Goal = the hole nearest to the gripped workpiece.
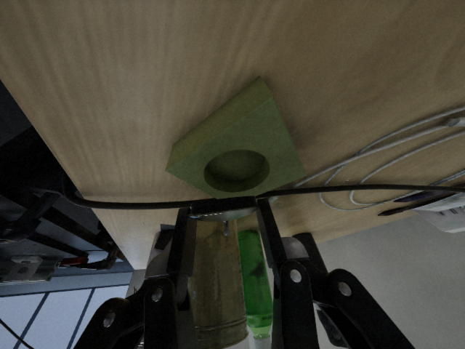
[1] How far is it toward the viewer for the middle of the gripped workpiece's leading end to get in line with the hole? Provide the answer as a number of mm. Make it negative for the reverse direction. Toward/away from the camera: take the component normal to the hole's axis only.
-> -0.6
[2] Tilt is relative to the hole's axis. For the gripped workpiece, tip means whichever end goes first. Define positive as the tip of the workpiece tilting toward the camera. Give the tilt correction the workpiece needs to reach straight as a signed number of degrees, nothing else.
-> -26
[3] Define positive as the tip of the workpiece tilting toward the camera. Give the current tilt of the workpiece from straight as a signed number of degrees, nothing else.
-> 26
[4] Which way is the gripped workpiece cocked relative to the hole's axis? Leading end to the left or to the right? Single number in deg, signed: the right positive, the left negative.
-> -1
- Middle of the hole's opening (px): (237, 174)
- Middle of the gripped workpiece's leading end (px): (223, 200)
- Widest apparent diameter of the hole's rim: 67 px
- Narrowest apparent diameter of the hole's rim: 42 px
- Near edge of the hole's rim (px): (236, 149)
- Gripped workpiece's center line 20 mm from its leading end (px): (226, 229)
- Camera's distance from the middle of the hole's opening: 11.2 cm
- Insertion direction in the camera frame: [-0.09, -0.78, 0.63]
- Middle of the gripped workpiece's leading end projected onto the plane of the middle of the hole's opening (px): (222, 175)
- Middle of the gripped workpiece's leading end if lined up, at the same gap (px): (240, 198)
